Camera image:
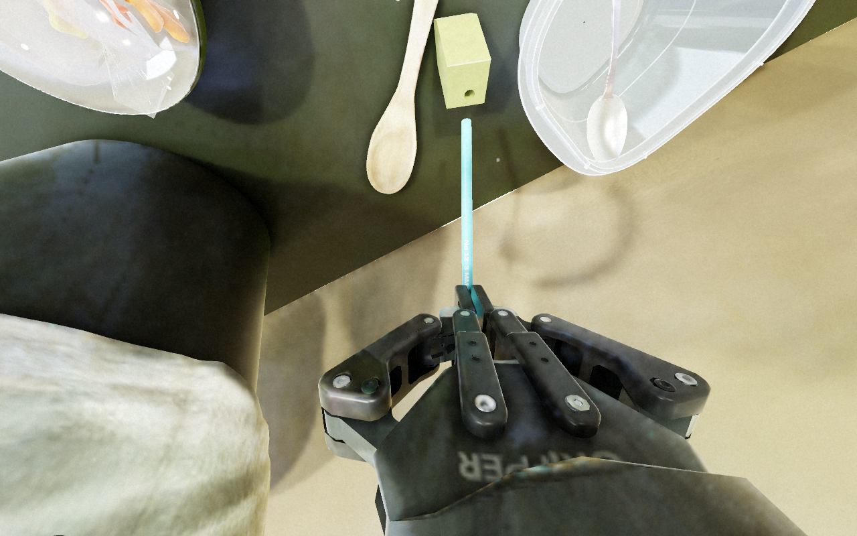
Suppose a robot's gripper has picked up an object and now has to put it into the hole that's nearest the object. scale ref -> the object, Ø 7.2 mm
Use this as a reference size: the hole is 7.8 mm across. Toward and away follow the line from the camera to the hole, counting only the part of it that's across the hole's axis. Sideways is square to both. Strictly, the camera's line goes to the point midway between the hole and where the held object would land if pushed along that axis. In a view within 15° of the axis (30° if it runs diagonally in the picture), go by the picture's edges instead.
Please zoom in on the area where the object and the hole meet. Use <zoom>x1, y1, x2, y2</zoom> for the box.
<zoom>430, 80, 530, 180</zoom>
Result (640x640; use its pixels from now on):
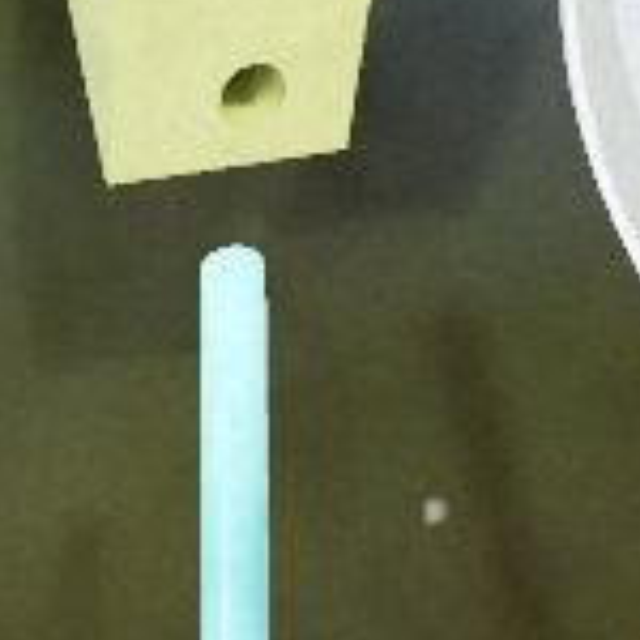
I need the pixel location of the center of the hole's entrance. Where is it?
(252, 96)
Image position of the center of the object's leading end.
(232, 263)
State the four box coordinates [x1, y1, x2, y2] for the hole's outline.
[219, 63, 285, 128]
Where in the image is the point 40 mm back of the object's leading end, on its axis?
(234, 600)
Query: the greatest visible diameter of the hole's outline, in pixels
74 px
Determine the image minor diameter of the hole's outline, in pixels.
57 px
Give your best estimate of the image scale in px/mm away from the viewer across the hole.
7.7
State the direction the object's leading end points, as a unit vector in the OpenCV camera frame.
[0.01, -0.99, 0.11]
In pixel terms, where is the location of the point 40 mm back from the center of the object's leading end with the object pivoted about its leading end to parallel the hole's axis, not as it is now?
(300, 547)
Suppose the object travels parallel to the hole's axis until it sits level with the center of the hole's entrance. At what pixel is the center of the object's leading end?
(195, 110)
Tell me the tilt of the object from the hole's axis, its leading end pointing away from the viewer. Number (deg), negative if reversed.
-10
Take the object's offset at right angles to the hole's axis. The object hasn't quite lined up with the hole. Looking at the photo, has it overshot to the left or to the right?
It has overshot to the left.
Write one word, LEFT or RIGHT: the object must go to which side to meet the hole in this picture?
RIGHT
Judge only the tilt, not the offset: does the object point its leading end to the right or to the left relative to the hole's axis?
Right
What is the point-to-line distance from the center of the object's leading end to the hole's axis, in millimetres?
6.7 mm
